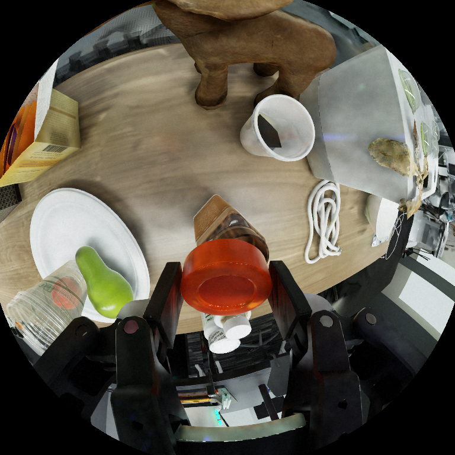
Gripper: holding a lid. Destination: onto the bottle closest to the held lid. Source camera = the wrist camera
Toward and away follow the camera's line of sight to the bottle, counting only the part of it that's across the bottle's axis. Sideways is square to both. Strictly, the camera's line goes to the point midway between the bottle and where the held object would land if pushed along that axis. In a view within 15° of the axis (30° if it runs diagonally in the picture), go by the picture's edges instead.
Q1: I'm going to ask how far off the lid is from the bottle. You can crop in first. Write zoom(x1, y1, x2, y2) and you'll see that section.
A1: zoom(100, 160, 310, 370)
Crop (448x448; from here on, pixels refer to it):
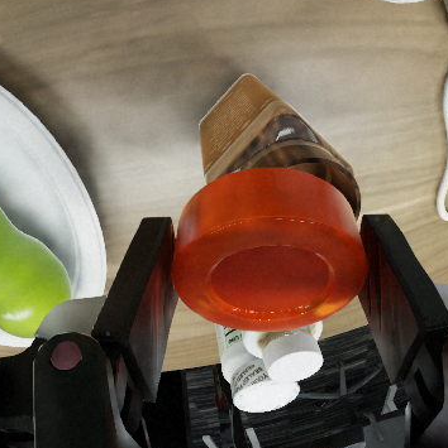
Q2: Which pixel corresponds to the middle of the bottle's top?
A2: [304, 215]
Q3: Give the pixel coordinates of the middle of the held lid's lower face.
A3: [267, 238]
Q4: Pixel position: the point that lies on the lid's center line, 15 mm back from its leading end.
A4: [271, 287]
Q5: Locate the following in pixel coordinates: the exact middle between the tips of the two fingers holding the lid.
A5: [267, 242]
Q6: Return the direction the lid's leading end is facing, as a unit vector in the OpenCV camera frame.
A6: [-0.06, -0.52, 0.85]
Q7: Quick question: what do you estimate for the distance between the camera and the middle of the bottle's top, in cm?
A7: 10.5 cm
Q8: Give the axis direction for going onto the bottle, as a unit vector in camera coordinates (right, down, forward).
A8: [-0.23, -0.34, 0.91]
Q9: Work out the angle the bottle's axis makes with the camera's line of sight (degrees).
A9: 37 degrees
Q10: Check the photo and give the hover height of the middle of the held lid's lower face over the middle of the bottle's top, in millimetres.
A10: 14.3 mm
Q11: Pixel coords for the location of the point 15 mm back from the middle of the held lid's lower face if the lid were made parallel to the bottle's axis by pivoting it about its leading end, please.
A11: [282, 277]
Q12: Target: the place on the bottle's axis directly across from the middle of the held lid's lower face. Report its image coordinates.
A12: [321, 243]
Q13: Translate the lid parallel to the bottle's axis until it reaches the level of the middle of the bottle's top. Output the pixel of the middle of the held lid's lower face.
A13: [256, 210]
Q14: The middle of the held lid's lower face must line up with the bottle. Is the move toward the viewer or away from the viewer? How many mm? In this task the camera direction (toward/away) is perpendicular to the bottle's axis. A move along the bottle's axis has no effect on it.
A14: Away, 9.2 mm
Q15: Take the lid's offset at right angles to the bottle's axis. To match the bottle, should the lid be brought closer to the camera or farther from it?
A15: Farther
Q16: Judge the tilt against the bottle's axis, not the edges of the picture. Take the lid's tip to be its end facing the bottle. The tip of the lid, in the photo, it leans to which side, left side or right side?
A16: right
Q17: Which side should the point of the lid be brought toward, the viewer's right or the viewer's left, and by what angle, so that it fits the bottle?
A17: The viewer's left, 13°
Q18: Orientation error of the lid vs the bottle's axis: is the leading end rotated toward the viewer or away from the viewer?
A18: Toward
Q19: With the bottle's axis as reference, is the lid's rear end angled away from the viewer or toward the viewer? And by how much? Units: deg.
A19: Away, 7 degrees
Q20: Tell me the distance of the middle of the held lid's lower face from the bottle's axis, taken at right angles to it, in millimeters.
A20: 14.9 mm
